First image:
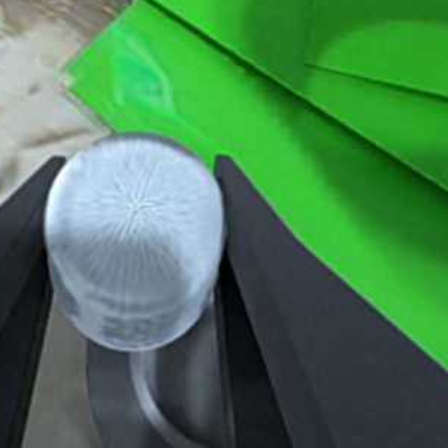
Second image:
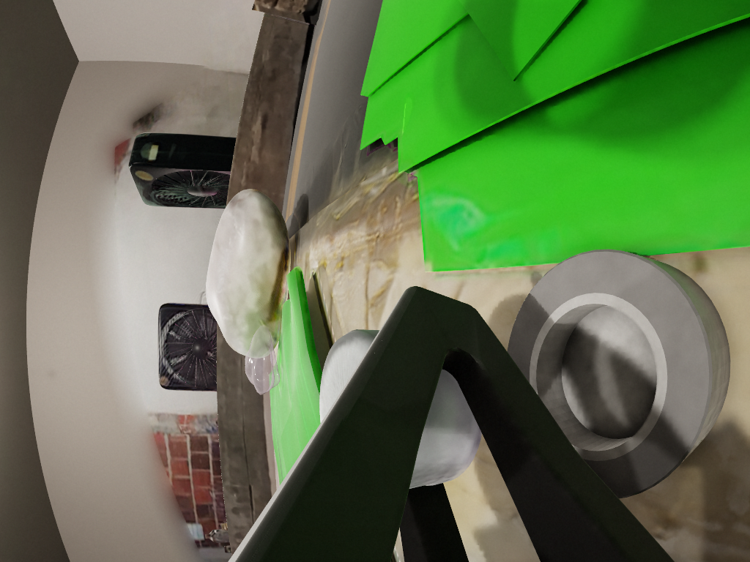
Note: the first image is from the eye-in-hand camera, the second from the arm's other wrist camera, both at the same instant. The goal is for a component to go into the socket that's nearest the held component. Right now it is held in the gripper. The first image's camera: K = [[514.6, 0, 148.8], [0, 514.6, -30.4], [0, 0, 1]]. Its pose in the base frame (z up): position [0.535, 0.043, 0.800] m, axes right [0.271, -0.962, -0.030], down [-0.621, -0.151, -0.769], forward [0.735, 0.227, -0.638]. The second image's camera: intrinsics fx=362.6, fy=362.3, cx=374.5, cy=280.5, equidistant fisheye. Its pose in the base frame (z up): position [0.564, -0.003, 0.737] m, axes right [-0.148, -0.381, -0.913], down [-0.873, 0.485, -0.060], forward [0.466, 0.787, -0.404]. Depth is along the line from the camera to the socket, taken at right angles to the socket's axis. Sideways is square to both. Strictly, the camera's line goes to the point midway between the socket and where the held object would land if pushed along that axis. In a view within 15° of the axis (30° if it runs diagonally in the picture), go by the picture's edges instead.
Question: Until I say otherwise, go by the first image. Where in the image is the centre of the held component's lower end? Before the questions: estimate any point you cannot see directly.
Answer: (134, 250)
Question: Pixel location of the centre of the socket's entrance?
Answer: (215, 347)
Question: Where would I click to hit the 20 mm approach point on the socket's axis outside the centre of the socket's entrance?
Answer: (220, 315)
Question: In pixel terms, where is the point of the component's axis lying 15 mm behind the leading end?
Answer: (135, 214)
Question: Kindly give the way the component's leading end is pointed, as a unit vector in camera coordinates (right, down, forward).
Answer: [-0.03, 0.76, 0.65]
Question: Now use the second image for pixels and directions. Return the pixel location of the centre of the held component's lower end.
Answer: (428, 406)
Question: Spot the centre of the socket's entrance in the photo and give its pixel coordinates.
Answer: (590, 378)
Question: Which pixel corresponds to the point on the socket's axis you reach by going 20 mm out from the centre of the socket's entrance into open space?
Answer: (532, 391)
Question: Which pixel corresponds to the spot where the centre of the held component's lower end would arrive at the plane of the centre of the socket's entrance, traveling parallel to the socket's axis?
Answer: (532, 389)
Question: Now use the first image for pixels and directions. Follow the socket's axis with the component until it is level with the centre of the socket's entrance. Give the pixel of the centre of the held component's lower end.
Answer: (141, 308)
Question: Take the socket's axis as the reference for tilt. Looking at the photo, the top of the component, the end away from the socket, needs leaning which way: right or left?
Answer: left
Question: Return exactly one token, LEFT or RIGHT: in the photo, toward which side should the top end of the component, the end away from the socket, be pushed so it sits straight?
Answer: LEFT
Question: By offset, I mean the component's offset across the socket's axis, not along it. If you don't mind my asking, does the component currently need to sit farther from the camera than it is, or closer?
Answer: closer
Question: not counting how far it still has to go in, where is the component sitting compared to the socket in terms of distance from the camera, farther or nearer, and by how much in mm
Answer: farther, 7 mm
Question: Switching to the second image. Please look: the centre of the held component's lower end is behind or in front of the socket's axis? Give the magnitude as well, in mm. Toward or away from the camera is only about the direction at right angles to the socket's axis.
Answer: behind, 18 mm
